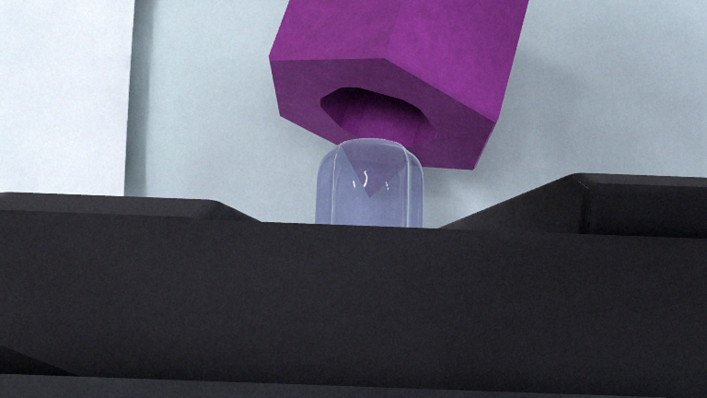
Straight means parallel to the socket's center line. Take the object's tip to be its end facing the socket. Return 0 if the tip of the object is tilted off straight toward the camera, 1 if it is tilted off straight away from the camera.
1
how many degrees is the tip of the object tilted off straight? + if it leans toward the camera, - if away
-3°
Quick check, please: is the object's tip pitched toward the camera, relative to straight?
No
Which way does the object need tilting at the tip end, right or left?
Right
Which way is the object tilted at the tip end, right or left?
Left
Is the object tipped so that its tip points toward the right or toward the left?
Its tip points toward the left.
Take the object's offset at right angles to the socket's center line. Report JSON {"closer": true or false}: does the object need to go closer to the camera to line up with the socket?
{"closer": true}
